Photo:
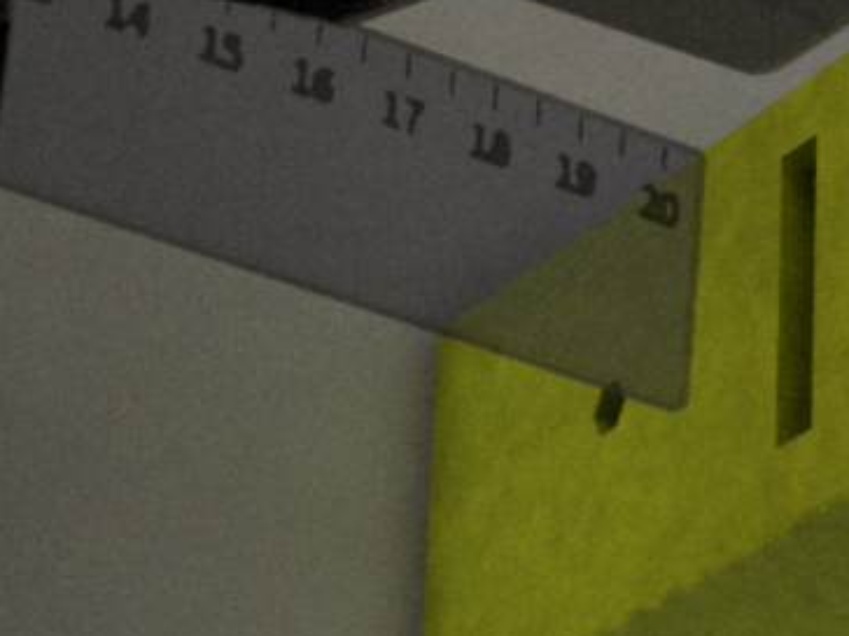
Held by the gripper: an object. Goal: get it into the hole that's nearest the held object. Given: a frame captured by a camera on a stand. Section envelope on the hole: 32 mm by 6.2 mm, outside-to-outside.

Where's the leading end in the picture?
(692, 281)

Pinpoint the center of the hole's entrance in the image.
(796, 290)

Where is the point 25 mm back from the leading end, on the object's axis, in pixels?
(480, 207)

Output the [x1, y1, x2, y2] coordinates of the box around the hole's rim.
[775, 134, 816, 449]

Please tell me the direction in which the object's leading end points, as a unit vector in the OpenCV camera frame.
[0.81, 0.29, 0.51]

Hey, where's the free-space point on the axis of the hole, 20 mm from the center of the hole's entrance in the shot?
(624, 236)

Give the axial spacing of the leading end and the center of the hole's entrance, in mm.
9.2

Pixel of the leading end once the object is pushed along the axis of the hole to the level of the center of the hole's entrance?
(770, 306)

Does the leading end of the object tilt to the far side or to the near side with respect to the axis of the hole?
Far side

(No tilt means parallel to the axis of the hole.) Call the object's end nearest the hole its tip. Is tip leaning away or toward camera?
away

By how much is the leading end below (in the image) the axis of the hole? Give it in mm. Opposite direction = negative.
2.2

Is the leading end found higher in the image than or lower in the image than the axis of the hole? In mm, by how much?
2.2 mm lower

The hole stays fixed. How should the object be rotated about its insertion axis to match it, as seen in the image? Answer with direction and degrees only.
counterclockwise 3 degrees

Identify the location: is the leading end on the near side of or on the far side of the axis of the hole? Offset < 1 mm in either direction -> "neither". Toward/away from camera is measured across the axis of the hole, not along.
Far side

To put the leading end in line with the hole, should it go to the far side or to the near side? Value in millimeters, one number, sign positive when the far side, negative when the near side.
-4.0

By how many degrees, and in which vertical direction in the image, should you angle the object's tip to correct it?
2° up

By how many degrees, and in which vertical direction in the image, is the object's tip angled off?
2° down
